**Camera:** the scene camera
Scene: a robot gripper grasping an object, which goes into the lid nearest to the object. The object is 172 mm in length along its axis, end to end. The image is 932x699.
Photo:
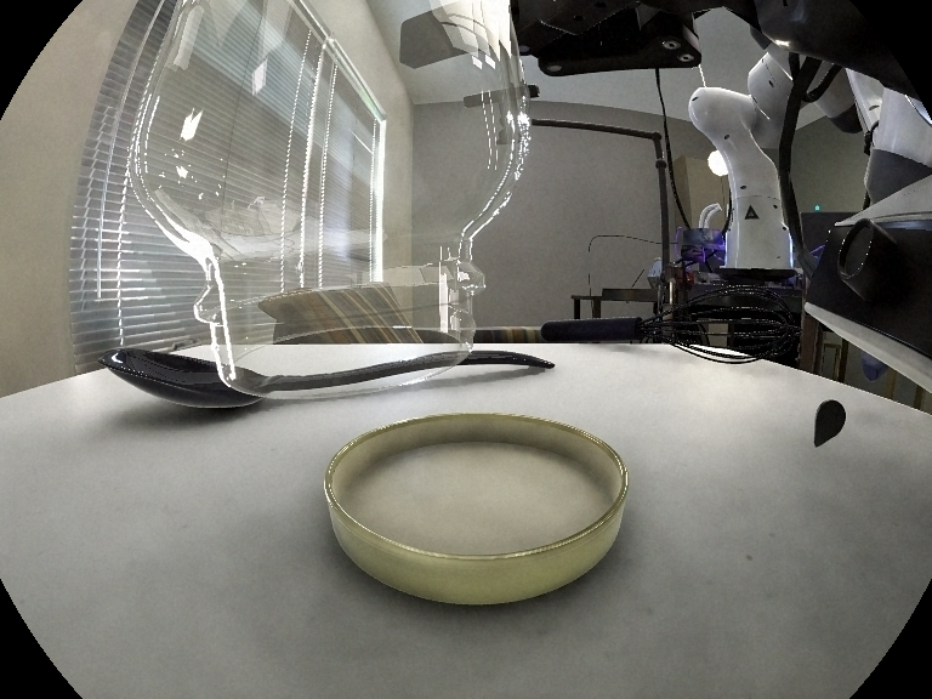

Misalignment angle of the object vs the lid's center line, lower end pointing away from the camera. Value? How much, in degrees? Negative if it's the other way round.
6
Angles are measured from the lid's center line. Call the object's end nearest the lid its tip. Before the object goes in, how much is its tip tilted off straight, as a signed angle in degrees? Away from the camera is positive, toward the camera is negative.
+6°
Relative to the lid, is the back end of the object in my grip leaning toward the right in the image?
No
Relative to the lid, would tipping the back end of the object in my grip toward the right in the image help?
Yes
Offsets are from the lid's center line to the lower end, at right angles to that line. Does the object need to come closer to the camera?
Yes.
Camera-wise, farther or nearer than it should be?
Farther
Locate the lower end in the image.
(345, 351)
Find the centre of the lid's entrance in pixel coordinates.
(476, 460)
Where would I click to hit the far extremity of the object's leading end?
(359, 327)
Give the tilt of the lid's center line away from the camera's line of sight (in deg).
64°
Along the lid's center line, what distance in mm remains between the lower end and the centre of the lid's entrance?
23.3 mm
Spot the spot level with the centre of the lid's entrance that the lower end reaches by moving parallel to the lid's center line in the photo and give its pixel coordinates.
(353, 446)
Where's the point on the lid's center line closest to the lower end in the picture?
(476, 355)
